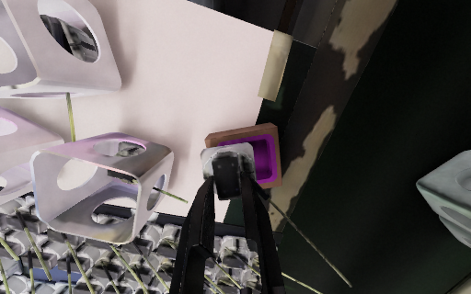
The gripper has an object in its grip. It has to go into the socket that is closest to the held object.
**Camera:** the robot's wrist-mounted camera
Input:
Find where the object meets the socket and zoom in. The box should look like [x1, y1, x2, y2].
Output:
[140, 90, 320, 270]
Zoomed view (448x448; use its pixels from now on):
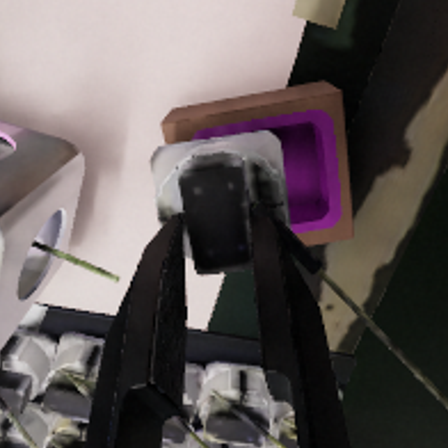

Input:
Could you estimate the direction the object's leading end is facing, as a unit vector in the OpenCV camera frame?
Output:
[0.00, -0.20, 0.98]

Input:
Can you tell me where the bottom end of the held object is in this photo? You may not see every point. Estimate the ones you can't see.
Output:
(222, 194)

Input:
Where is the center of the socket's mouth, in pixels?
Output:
(268, 181)

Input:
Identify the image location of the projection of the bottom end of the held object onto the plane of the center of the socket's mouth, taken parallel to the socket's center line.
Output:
(223, 177)

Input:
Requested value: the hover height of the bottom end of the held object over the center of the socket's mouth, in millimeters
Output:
17.3

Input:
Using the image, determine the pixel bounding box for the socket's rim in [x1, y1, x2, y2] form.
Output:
[200, 119, 331, 236]

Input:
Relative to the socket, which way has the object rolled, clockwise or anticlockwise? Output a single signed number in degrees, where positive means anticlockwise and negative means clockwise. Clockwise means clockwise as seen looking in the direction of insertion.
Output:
-2

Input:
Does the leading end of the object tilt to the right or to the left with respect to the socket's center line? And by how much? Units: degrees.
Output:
0 degrees

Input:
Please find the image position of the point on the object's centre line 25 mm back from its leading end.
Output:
(219, 221)

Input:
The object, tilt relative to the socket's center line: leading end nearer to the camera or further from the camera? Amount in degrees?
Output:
7 degrees further

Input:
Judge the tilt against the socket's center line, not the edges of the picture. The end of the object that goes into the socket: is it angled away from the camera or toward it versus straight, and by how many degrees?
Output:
Away from the camera, 7°

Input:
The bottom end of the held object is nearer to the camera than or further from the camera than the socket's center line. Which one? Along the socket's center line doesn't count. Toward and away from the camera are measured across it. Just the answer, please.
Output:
nearer

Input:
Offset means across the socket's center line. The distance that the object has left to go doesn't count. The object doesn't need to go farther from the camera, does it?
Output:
Yes, it does.

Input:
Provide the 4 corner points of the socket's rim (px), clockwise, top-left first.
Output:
(200, 140), (320, 119), (331, 218), (222, 236)
